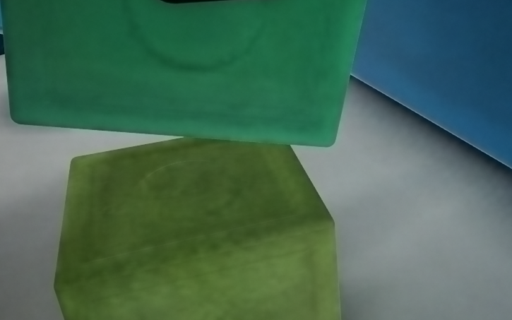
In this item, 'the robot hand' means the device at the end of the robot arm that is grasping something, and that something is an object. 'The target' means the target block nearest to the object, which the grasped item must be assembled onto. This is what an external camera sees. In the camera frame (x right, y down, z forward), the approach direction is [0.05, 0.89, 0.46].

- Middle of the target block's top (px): (187, 184)
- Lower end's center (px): (191, 72)
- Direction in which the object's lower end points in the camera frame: [-0.19, 0.84, 0.51]
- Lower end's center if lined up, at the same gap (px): (166, 72)
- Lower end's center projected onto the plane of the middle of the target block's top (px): (210, 184)

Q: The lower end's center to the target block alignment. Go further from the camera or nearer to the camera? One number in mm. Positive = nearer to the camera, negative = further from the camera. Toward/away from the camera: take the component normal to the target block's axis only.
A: -2

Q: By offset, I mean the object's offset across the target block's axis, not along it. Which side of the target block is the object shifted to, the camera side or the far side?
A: The camera side, 2 mm.

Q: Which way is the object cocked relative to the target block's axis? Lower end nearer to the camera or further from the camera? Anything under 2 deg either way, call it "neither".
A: Further

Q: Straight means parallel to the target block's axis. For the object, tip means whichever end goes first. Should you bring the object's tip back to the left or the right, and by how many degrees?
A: The right, 12°

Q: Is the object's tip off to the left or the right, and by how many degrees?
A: The left, 12°

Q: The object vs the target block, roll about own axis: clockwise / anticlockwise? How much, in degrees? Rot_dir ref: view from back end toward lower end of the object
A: Clockwise, 10 deg
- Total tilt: 14 deg
